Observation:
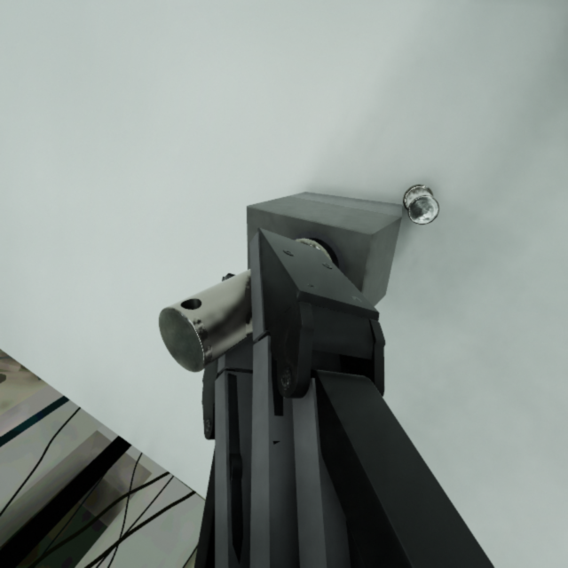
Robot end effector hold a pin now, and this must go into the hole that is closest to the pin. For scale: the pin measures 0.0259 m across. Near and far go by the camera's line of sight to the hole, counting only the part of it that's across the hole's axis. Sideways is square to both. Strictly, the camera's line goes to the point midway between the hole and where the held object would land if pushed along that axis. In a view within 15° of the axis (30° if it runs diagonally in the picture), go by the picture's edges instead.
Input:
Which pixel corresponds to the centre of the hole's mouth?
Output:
(314, 265)
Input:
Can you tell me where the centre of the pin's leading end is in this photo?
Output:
(308, 267)
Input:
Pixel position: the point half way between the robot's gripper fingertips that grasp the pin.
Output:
(270, 271)
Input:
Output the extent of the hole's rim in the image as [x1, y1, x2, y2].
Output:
[291, 237, 339, 291]
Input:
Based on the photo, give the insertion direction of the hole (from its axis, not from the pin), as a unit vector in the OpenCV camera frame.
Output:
[0.59, -0.34, 0.73]
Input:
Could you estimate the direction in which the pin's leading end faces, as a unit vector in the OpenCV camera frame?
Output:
[0.60, -0.34, 0.73]
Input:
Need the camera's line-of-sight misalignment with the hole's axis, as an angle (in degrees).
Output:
36.9°
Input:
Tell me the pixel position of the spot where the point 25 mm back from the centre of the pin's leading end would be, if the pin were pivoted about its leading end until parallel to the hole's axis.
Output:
(271, 288)
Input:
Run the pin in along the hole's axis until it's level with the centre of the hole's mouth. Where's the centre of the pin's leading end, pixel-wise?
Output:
(328, 256)
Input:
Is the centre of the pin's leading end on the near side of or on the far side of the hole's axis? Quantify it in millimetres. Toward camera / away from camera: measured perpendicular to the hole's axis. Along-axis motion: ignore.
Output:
Near side, 10 mm
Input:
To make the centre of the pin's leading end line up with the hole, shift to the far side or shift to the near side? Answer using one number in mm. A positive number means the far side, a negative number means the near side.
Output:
10
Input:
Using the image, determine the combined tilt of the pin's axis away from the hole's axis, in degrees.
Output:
0.2°
